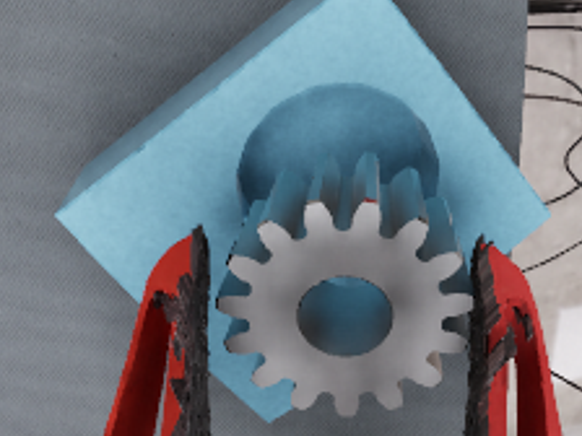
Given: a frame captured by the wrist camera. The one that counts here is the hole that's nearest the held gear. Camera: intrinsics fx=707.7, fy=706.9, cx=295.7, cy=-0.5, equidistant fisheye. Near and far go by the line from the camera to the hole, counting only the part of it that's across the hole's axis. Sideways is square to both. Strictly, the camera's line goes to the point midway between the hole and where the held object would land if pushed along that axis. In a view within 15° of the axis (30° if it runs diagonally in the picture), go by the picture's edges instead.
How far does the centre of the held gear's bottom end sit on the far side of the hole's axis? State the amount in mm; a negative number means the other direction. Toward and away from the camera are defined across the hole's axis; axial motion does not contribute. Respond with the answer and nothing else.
8

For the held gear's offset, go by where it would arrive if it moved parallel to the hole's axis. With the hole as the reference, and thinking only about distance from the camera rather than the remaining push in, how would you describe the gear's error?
Further from the camera than the target

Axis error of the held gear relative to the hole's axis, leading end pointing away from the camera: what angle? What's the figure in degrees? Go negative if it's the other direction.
4

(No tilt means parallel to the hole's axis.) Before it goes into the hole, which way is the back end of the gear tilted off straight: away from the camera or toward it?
The back end is tilted 4° toward the camera.

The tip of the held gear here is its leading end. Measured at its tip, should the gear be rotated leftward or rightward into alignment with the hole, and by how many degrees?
Leftward, 10°

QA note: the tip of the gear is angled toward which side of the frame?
Right

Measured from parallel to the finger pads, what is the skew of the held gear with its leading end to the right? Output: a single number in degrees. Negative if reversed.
0

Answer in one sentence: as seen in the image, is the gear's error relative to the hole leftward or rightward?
Its error is leftward.

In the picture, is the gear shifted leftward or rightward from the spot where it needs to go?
It's shifted leftward.
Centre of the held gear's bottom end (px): (349, 252)
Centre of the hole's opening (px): (339, 182)
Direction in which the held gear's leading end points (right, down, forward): [0.10, -0.08, 0.99]
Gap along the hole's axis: 18 mm
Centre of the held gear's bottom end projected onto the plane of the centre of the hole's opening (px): (337, 218)
